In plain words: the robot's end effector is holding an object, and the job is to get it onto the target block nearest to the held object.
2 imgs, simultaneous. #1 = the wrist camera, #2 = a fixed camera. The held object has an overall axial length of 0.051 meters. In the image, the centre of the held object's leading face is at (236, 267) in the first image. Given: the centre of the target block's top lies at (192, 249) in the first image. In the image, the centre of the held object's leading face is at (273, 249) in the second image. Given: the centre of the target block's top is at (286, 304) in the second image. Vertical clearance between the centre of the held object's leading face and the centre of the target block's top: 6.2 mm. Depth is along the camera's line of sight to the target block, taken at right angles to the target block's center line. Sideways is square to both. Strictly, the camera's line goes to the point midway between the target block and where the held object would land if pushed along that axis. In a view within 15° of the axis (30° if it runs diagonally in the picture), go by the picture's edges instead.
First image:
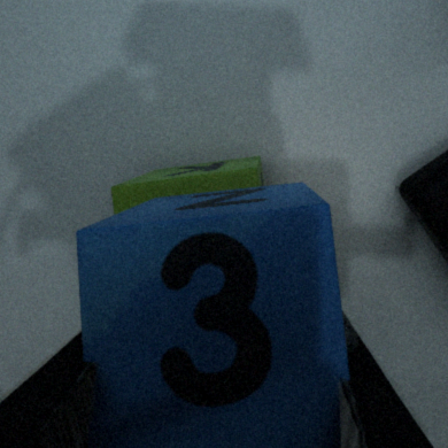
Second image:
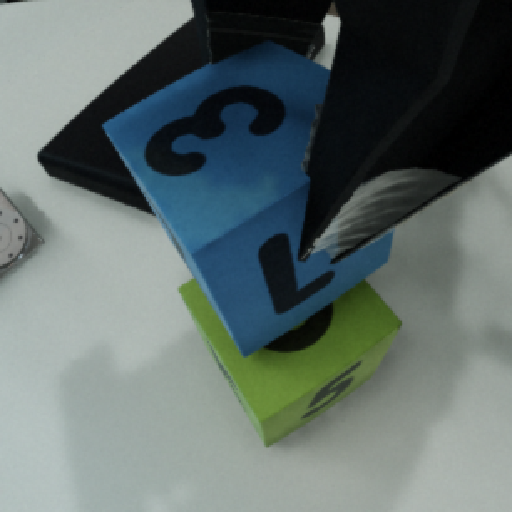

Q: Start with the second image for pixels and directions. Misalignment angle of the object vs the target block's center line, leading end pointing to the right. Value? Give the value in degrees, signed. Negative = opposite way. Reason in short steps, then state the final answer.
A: Leading end at (273, 249)
50 mm back along its center line: (238, 115)
If it were straight, that would be at (254, 110)
The difference has a component of 15.9 px to the left
At about 4.75 px/mm, that's 15.9 / 4.75 = 3.3 mm
Its rear end leans asin(3.3 / 50) = 4° that way, so its leading end points to the right
Answer: 4
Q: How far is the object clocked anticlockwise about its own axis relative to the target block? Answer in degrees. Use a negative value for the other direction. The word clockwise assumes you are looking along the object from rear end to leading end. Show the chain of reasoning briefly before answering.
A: Across its leading end, its midline runs from (203, 292) to (336, 208)
Matched to the target block, that would run from (204, 294) to (335, 207)
So it's rolled about 2° clockwise
Answer: -2
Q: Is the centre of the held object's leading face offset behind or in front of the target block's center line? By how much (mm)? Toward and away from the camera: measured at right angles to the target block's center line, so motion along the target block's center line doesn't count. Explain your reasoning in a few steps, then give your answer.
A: The second image: leading end at (273, 249), target block at (286, 304)
The first image: leading end at (236, 267), target block at (192, 249)
Let g be the gap along the axis, d the offset away from the second image's camera, and s the offset to the right in the second image
s ≈ -3.0 mm
In the second image it looks 16.6 mm out along the axis: 0.47 g + 0.88 d + 0.02 s = 16.6
In the first image it looks 15.0 mm across the axis (right is positive): 0.99 d + 0.13 s = 15.0
Solving: g = 6.3 mm, d = 15.5 mm
Answer: 15.5 mm behind
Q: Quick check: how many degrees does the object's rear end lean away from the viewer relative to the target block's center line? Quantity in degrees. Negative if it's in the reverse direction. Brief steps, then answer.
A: If it were straight, the object would be seen about 36° from end-on
It's seen about 35° from end-on
Its rear end leans 36 - 35 = 1° toward the viewer, so its leading end points away from the viewer
Answer: -1
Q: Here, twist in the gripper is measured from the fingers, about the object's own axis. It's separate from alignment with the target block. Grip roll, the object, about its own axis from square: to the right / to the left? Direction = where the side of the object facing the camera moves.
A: Right
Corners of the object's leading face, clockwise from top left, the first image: (154, 197), (303, 181), (321, 339), (166, 357)
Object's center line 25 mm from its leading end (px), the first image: (228, 298)
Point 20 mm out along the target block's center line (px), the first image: (178, 272)
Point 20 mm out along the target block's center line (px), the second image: (285, 267)
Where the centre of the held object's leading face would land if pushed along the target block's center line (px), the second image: (274, 261)
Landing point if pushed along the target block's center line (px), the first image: (238, 260)
